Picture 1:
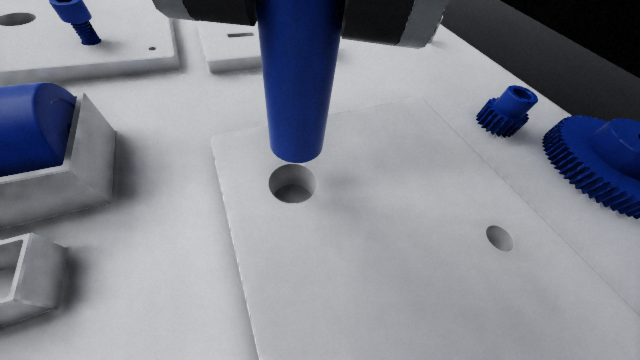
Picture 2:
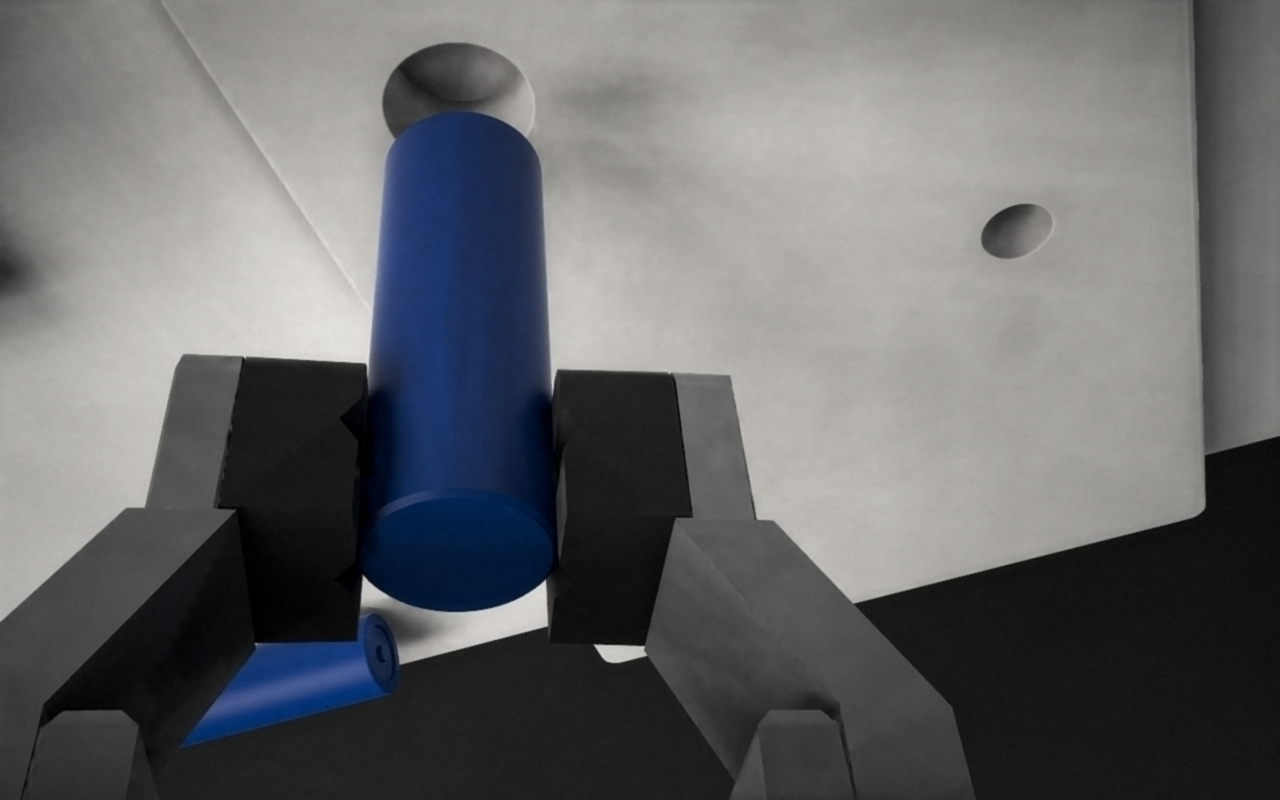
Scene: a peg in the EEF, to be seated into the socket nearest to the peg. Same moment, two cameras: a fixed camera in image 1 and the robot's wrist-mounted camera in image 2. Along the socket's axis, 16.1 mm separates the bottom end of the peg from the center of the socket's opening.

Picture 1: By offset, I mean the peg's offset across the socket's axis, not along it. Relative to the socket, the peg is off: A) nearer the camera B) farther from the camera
B
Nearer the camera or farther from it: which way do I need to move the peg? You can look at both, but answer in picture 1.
Nearer the camera.
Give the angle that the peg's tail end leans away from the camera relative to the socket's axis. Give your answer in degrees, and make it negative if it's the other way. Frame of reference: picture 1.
0
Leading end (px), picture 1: (296, 143)
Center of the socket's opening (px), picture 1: (293, 182)
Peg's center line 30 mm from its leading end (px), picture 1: (299, 40)
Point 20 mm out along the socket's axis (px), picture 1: (294, 142)
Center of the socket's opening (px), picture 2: (459, 108)
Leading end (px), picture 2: (463, 173)
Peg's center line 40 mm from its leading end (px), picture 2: (459, 470)
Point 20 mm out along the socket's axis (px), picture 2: (458, 222)
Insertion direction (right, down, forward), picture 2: [-0.09, -0.73, 0.68]
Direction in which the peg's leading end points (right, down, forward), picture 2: [-0.08, -0.73, 0.68]
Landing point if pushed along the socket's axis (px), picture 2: (463, 84)
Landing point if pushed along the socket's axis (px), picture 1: (295, 175)
